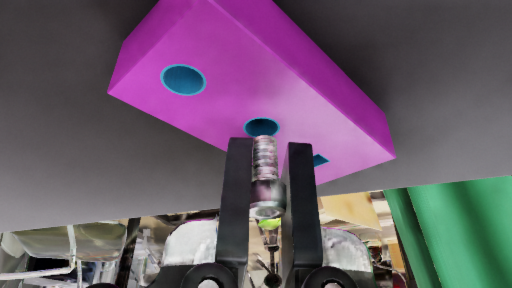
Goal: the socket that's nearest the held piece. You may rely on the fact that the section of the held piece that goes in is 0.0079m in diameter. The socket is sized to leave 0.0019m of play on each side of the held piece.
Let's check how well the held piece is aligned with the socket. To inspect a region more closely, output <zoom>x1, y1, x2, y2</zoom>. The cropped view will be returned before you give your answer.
<zoom>170, 40, 370, 240</zoom>
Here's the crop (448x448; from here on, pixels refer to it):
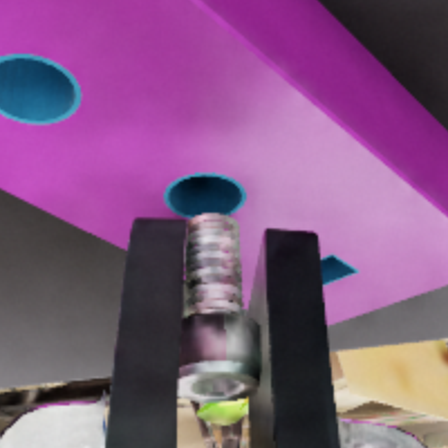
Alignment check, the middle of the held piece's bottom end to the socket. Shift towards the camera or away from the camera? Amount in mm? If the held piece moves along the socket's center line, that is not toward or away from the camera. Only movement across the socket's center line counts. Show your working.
Leading end at [211, 228], socket at [205, 197]
Gap along the axis ≈ 10.7 mm
Pushed straight in, it lands at [210, 168]
Its miss has a component of 28.9 px towards the camera
Scale that way ≈ 3.78 px/mm
Offset = 28.9 / 3.78 = 7.6 mm
=> away, 7.6 mm
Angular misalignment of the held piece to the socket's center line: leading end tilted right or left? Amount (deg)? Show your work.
Leading end at [211, 228]
20 mm back along its center line: [215, 361]
If it were straight, that would be at [213, 361]
The difference has a component of 1.9 px right
At about 7.84 px/mm, that's 1.9 / 7.84 = 0.2 mm
Its back end leans asin(0.2 / 20) = 1° that way, so its leading end points left
=> left, 1°
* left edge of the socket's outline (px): [168, 198]
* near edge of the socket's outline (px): [204, 175]
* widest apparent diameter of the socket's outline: 73 px
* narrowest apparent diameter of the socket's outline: 42 px
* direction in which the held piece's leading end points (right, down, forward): [-0.01, -0.85, 0.53]
